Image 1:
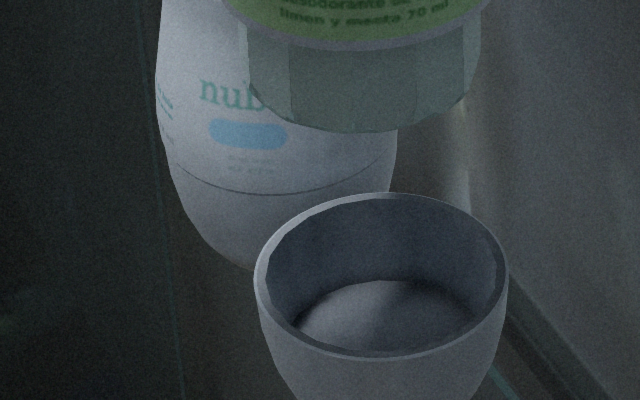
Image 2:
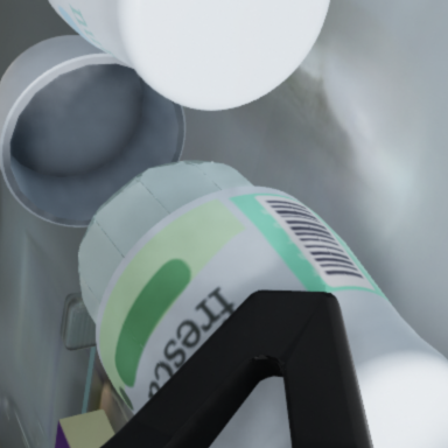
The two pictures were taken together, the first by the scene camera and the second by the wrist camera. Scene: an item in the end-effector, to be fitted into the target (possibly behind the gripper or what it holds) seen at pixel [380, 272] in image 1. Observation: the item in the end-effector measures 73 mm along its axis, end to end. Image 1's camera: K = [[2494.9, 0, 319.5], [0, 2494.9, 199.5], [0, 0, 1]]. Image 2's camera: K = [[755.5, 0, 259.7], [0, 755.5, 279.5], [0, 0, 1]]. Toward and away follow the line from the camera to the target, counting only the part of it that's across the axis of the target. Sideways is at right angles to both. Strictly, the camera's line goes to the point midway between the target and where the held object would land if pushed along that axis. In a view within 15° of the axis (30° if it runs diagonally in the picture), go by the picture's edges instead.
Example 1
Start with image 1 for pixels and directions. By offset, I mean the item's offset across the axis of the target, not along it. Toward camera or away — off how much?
1 mm away from the camera.
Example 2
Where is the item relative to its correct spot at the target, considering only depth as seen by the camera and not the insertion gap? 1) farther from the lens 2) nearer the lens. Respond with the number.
1
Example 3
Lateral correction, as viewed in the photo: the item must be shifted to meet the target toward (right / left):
Right
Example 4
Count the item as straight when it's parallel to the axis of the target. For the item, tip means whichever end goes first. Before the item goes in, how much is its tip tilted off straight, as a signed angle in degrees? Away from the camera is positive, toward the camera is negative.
-3°
